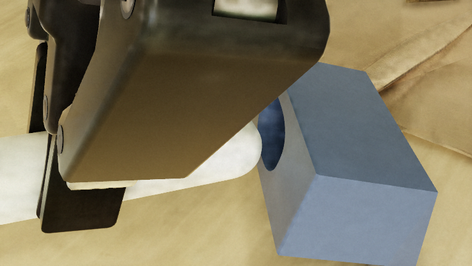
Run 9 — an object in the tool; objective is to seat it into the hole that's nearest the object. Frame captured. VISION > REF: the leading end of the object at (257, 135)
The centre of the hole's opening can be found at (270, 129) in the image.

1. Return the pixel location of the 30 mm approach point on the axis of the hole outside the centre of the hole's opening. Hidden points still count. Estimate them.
(186, 115)
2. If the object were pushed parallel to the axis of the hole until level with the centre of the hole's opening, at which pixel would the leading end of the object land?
(269, 137)
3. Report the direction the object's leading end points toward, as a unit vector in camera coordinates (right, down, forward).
[0.93, -0.16, 0.33]
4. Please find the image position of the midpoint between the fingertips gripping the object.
(68, 180)
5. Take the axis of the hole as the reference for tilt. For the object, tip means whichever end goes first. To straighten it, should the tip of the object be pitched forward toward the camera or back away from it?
The tip should be pitched forward toward the camera.
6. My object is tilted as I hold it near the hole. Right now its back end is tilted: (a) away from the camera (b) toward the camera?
b
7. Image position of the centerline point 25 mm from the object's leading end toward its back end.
(188, 147)
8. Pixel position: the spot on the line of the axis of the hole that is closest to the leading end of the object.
(258, 127)
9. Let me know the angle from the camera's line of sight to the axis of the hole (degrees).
70.9
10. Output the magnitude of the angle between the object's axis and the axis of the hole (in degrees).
18.6
